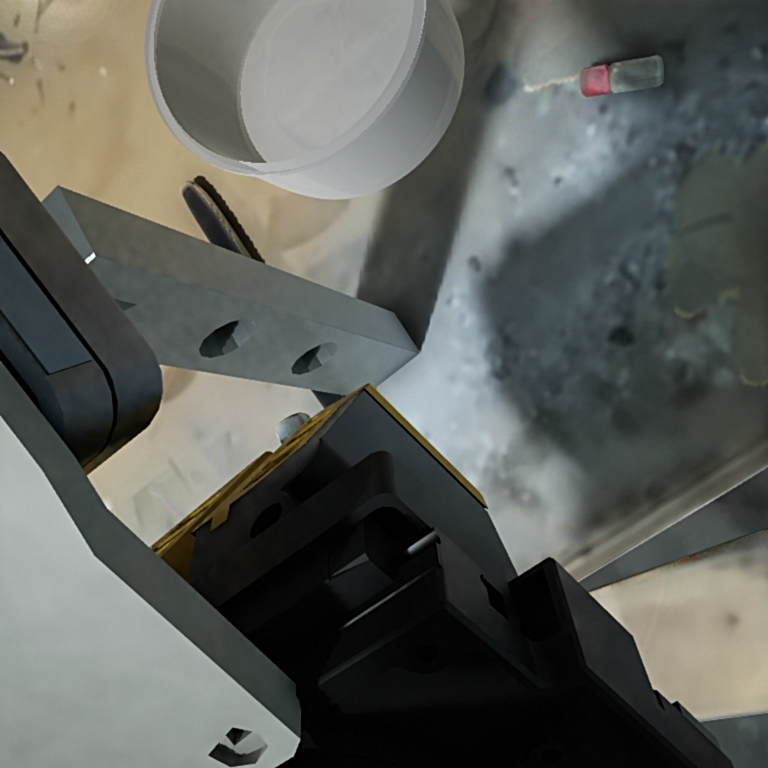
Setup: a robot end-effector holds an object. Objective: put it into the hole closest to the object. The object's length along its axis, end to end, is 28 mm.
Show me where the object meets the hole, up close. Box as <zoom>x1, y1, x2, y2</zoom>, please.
<zoom>120, 260, 360, 500</zoom>
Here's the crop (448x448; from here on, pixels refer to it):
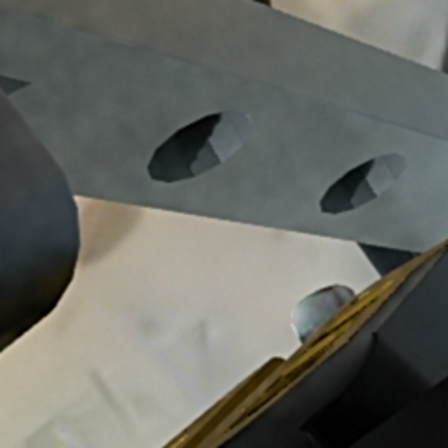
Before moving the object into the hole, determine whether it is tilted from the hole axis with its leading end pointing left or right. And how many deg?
Right, 1.7°
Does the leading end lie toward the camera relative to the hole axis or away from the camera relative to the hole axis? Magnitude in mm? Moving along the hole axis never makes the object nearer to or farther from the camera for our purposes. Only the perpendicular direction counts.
Toward, 0.5 mm
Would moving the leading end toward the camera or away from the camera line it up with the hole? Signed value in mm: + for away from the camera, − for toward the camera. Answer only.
0.5
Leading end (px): (318, 300)
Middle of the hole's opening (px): (200, 147)
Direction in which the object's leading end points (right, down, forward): [-0.48, -0.82, 0.33]
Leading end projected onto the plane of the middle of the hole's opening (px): (221, 133)
